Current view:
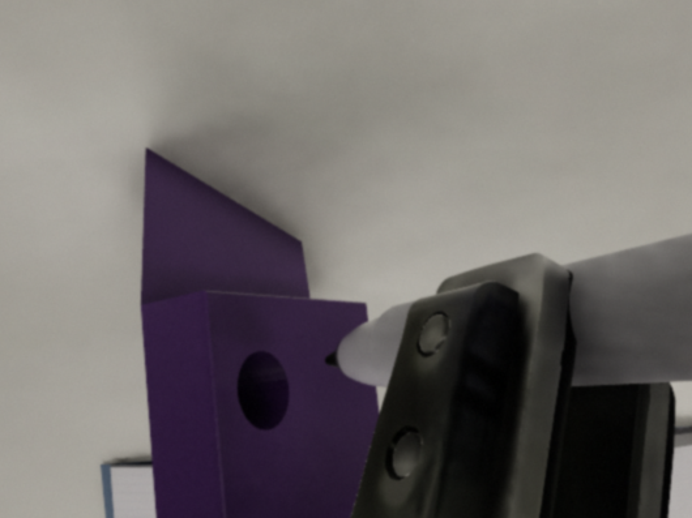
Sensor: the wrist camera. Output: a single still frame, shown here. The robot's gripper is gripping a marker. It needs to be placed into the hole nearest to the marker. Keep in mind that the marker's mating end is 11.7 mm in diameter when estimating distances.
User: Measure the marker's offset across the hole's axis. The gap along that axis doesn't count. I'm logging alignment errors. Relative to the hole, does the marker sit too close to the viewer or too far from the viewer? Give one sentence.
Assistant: It sits too far from the viewer.

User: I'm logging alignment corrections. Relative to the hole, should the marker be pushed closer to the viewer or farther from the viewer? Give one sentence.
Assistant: It should be pushed closer to the viewer.

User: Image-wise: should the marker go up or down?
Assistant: Down

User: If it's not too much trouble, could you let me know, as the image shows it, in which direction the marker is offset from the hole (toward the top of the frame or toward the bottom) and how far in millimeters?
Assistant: Toward the top of the frame, 4 mm

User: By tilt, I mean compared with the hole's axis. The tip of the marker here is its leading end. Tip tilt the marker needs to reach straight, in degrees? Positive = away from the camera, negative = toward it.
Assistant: -25°

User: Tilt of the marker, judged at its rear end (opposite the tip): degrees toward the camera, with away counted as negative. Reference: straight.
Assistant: 25°
